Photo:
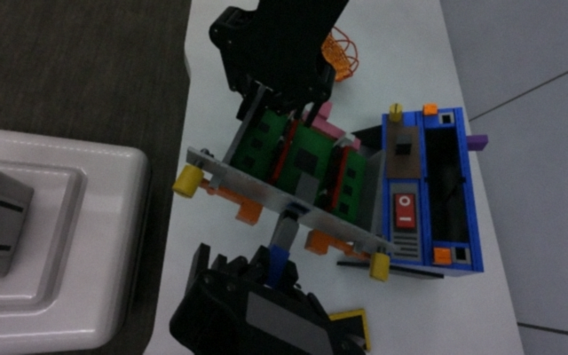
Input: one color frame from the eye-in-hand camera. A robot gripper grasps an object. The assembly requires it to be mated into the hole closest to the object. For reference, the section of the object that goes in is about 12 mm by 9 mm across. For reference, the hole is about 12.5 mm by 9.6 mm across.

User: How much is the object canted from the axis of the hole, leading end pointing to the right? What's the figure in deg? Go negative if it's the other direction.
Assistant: +6.5

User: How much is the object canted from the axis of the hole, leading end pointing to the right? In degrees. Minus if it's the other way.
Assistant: +6.5

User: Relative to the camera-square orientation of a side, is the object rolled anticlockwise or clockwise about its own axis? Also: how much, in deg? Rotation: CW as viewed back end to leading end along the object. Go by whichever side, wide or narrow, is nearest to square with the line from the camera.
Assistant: Can't tell exactly from this view: probably between 44.0 degrees clockwise and 14.0 degrees clockwise. A closer look or another angle would help.

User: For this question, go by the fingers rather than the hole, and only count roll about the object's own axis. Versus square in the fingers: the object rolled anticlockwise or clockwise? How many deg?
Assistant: Unclear from this view: somewhere between 9.0 degrees clockwise and 20.0 degrees anticlockwise. A closer look or another angle would help.

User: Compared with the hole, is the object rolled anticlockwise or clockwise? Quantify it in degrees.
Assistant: Can't tell exactly from this view: probably between 8.0 degrees clockwise and 22.0 degrees anticlockwise. I'd look again from closer, or from another side.
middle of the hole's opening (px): (298, 208)
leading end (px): (291, 220)
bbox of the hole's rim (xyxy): [288, 203, 308, 213]
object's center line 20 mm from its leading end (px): (281, 245)
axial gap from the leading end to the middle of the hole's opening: 12.2 mm
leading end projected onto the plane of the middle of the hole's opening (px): (296, 206)
